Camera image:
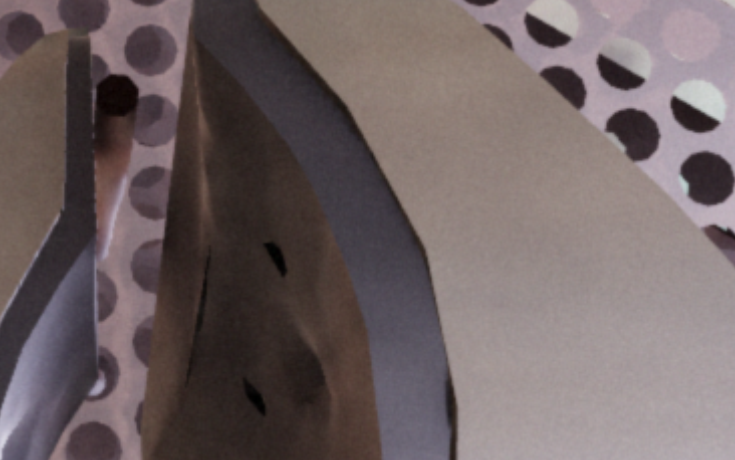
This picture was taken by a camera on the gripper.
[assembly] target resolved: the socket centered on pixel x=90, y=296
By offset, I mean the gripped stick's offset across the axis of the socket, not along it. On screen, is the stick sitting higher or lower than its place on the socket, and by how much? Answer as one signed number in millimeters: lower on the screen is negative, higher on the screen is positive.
+6 mm

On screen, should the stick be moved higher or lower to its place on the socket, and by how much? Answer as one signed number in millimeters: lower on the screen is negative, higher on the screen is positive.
-6 mm

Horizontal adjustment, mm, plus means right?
-1 mm

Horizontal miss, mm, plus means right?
1 mm

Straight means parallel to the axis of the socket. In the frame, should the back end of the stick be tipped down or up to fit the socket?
up

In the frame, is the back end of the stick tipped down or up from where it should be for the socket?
down
